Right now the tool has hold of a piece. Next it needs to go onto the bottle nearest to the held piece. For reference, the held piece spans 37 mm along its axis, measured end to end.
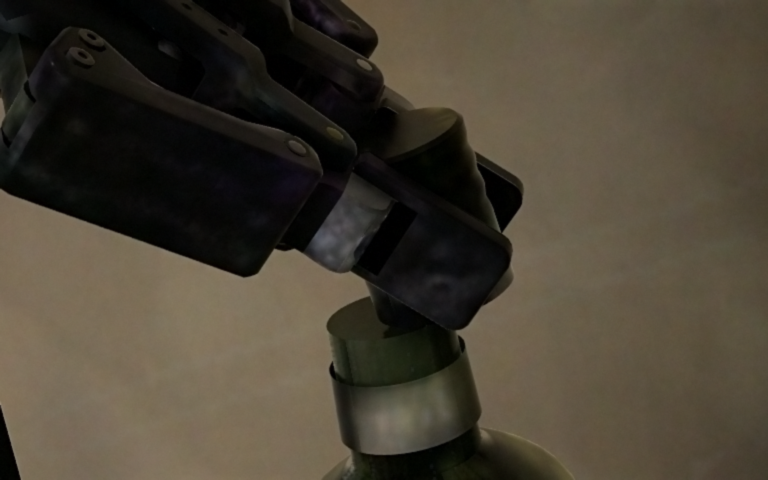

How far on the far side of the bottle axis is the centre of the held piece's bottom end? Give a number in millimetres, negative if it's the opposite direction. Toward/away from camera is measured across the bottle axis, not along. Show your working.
Leading end at [445, 293], bottle at [388, 314]
Gap along the axis ≈ 4.8 mm
Pushed straight on, it lands at [449, 314]
Its miss has a component of 12.6 px nearer to the camera
Scale that way ≈ 1.69 px/mm
Offset = 12.6 / 1.69 = 7.5 mm
Final answer: -7.5
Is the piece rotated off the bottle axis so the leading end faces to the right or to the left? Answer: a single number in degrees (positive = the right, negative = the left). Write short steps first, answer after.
Leading end at [445, 293]
30 mm back along its center line: [402, 167]
If it were straight, that would be at [418, 163]
The difference has a component of 16.8 px to the left
At about 4.76 px/mm, that's 16.8 / 4.76 = 3.5 mm
Its top leans asin(3.5 / 30) = 7° that way, so its leading end points to the right
Final answer: 7
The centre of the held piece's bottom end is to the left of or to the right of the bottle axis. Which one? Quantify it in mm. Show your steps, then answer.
Leading end at [445, 293], bottle at [388, 314]
Gap along the axis ≈ 4.8 mm
Pushed straight on, it lands at [449, 314]
Its miss has a component of 60.4 px to the right
Scale that way ≈ 4.62 px/mm
Offset = 60.4 / 4.62 = 13.1 mm
Final answer: Right, 13.1 mm
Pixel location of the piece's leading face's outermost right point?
[513, 271]
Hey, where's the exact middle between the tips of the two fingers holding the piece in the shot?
[495, 259]
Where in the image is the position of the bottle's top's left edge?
[325, 327]
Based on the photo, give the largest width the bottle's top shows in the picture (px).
125 px
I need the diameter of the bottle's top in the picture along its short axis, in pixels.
45 px
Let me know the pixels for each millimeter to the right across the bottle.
4.6
